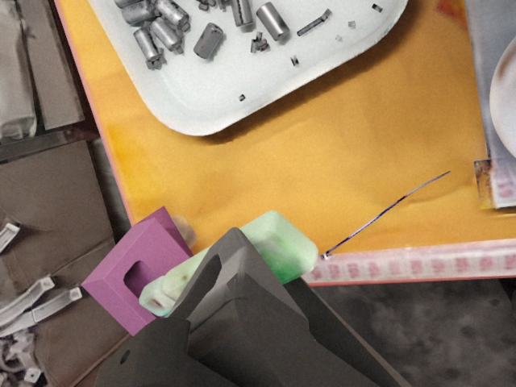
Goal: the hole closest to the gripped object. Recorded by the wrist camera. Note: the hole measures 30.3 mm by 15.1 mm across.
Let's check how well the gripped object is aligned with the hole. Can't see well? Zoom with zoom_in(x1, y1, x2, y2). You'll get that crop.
zoom_in(70, 117, 340, 387)
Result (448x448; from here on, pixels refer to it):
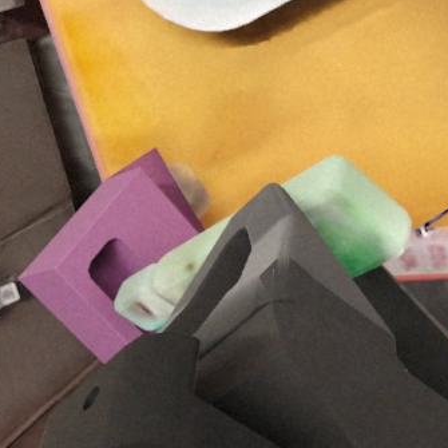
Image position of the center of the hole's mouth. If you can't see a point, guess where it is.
(134, 288)
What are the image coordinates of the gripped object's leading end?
(150, 318)
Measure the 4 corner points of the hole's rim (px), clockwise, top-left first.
(114, 232), (182, 304), (154, 345), (82, 271)
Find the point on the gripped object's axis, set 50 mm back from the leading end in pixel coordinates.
(270, 255)
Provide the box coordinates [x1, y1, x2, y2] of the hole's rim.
[82, 232, 182, 345]
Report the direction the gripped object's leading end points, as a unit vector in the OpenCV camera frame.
[-0.69, 0.44, 0.58]
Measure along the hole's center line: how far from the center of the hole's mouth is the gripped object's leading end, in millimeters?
6.7 mm
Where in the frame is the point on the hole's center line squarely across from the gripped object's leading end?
(148, 285)
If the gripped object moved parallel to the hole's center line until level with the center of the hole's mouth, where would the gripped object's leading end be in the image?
(136, 320)
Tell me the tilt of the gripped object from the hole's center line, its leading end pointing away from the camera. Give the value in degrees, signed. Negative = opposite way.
-2
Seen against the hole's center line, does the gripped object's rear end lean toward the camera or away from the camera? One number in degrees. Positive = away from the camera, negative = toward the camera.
2
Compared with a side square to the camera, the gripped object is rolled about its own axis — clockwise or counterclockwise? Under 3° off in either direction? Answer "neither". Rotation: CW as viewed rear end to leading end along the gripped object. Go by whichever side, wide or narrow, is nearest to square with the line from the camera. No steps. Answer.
Counterclockwise
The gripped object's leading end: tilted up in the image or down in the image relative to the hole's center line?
Down
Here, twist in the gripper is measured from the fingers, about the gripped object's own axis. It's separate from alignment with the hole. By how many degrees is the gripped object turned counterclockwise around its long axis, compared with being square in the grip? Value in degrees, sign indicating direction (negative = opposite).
0
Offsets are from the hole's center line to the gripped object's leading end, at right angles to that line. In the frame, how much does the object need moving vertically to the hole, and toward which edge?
8.8 mm, toward the top edge
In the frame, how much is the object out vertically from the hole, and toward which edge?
8.8 mm, toward the bottom edge
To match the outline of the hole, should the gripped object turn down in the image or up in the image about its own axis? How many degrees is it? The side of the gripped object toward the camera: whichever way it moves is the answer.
Up, 9°
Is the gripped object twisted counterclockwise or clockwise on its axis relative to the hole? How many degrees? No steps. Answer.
Counterclockwise, 9°
